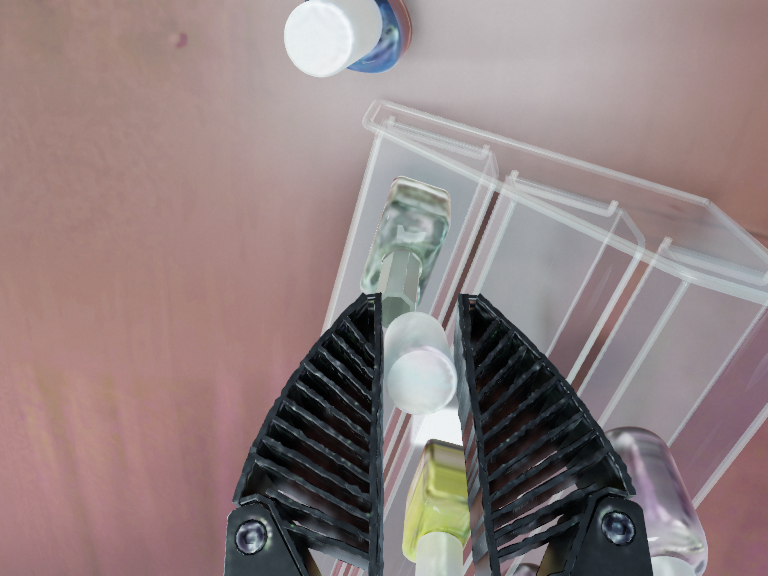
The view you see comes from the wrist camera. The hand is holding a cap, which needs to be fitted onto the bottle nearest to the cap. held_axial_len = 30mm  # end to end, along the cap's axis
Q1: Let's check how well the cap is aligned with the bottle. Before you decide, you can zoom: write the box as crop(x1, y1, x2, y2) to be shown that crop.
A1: crop(280, 260, 540, 520)
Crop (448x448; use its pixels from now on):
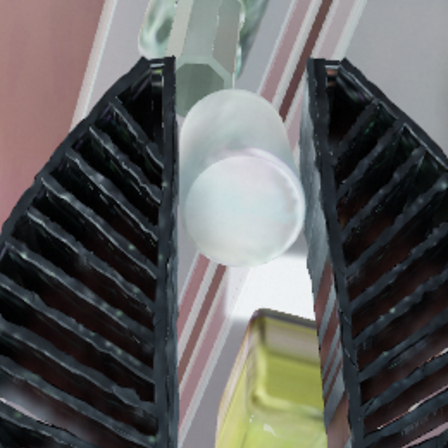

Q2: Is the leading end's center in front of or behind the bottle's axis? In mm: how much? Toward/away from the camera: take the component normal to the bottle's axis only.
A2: Behind, 3.5 mm

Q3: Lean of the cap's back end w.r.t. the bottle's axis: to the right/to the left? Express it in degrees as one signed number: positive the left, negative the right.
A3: -3

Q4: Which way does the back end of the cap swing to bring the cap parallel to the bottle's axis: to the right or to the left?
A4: Left

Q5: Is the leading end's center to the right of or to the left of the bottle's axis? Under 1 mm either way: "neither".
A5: Right

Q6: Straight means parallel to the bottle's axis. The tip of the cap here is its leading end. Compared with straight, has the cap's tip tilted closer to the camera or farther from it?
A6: Farther from the camera.

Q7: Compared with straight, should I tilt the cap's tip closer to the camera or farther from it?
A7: Closer to the camera.

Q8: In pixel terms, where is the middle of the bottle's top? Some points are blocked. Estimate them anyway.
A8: (196, 87)

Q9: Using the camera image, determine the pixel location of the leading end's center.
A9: (233, 140)

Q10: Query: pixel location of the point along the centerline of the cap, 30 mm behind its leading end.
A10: (243, 211)

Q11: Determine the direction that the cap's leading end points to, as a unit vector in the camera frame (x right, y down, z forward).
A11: [0.01, -0.21, 0.98]

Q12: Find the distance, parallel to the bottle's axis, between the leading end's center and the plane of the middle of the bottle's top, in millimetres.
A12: 8.3 mm

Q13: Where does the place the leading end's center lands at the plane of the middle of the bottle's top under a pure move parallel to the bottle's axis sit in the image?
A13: (236, 112)
